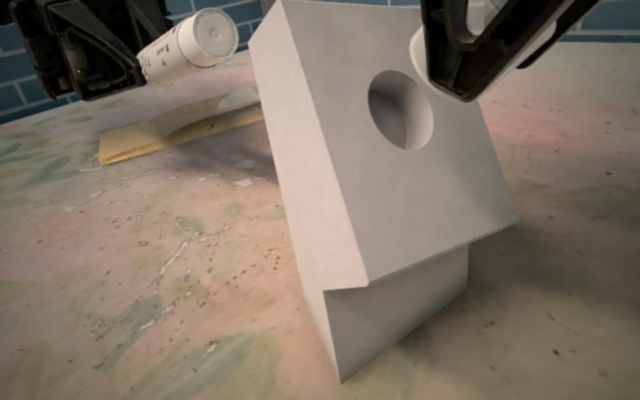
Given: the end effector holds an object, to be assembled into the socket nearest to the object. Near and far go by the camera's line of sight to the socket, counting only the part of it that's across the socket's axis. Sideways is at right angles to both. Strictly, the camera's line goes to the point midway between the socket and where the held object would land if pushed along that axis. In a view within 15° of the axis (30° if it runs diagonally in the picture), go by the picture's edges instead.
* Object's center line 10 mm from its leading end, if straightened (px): (476, 47)
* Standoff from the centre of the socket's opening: 24.3 mm
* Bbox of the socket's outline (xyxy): [367, 70, 433, 150]
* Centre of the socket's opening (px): (402, 109)
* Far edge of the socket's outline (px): (425, 94)
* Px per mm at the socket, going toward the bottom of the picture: 3.0
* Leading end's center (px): (447, 66)
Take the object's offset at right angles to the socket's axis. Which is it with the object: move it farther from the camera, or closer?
Move it farther from the camera, 2.6 mm.
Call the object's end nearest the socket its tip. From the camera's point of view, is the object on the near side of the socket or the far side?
The near side.
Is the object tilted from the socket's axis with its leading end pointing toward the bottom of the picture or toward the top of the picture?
Down
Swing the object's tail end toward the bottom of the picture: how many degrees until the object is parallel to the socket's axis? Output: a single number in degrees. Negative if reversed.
11.6
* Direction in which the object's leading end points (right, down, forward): [-0.39, 0.39, 0.83]
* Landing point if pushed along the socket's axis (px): (391, 102)
